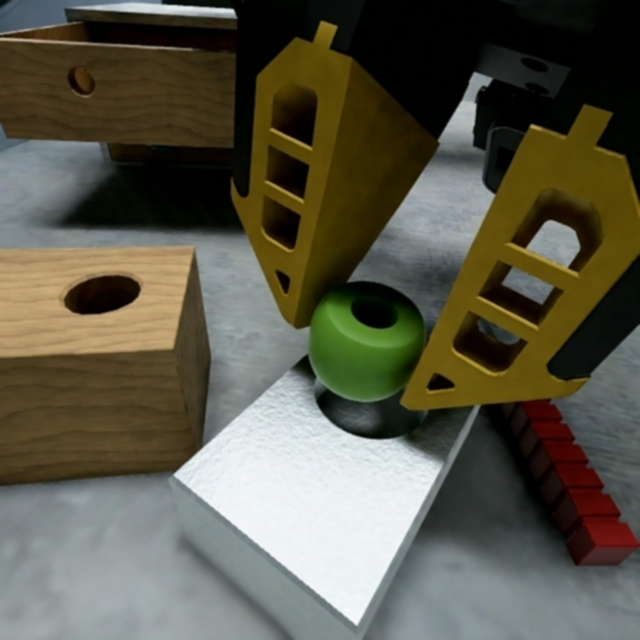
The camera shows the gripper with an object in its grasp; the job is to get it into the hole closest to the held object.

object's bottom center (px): (356, 365)
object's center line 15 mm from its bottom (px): (370, 325)
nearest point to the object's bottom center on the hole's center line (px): (374, 373)
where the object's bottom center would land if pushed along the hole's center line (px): (354, 383)
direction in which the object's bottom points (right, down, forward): [-0.15, 0.72, 0.67]

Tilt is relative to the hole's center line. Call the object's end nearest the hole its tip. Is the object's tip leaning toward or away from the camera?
It's leaning away from the camera.

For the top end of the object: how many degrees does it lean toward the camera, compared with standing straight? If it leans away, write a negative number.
+4°
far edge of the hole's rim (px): (376, 353)
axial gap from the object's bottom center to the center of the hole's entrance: 7 mm

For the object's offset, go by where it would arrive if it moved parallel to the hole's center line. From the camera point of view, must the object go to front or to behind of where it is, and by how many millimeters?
To front, 2 mm

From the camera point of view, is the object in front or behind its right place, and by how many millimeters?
Behind, 2 mm
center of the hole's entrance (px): (371, 391)

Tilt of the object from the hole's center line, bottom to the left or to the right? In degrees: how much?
left, 7°

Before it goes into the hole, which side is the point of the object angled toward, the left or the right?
It's angled toward the left.
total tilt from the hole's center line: 8°
